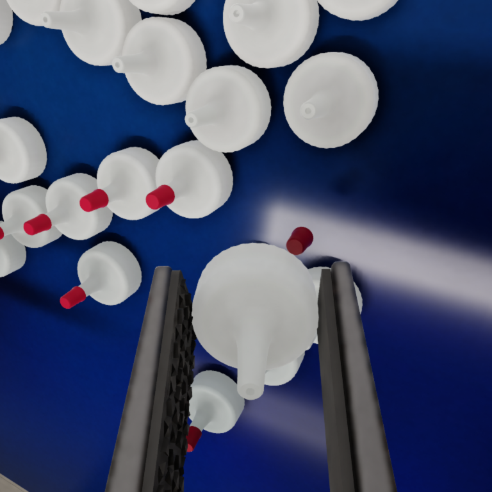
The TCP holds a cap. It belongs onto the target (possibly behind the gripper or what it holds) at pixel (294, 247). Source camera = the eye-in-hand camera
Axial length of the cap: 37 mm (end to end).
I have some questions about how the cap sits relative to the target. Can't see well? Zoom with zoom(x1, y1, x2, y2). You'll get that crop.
zoom(160, 190, 340, 370)
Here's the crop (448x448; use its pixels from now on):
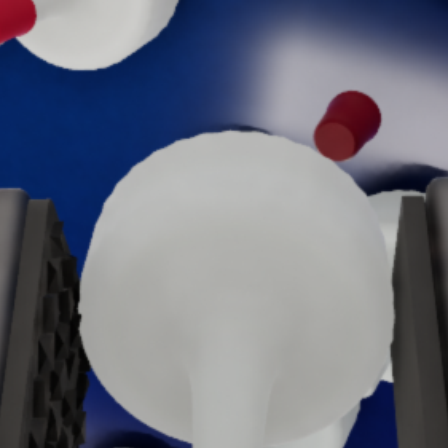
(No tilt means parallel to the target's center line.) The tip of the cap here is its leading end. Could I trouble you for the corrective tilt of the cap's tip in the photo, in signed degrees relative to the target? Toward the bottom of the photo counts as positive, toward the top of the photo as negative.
+2°
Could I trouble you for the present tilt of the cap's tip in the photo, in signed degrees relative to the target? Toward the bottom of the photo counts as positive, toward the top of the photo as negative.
-2°
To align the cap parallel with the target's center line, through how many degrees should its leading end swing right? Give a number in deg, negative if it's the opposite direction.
+20
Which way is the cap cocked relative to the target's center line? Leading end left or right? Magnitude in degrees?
Left, 20°
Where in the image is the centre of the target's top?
(334, 141)
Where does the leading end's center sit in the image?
(238, 261)
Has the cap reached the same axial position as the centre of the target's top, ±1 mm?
No
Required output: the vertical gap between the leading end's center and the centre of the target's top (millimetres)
36.5 mm
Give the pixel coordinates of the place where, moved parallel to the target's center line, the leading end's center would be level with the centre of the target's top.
(332, 139)
